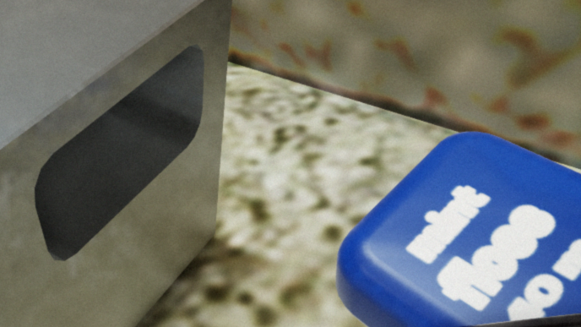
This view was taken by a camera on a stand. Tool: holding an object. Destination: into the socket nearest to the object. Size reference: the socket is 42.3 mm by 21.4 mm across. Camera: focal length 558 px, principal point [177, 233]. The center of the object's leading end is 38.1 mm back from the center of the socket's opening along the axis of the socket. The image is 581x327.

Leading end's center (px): [389, 205]
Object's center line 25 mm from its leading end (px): [536, 293]
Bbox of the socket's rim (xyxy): [35, 46, 204, 260]
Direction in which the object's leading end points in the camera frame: [-0.66, -0.54, 0.52]
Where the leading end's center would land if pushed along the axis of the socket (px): [200, 124]
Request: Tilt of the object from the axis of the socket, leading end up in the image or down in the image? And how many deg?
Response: Up, 8°
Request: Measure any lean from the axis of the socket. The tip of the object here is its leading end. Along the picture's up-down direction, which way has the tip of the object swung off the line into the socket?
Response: Upward
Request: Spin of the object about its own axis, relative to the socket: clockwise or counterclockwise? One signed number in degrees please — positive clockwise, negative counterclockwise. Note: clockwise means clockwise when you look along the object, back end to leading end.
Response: -13
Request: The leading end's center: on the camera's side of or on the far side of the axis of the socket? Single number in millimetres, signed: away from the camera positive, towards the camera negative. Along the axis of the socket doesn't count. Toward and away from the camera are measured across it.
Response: 20
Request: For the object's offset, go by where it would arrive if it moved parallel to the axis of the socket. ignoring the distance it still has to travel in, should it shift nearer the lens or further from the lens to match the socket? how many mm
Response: nearer the lens, 20 mm
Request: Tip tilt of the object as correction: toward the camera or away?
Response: As correction, the tip should be tilted 11° toward the camera.
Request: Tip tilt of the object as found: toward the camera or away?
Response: As found, the tip is tilted 11° away from the camera.
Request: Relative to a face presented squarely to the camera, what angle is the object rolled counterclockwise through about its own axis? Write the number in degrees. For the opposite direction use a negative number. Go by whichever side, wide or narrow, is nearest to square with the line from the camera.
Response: -33
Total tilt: 14°
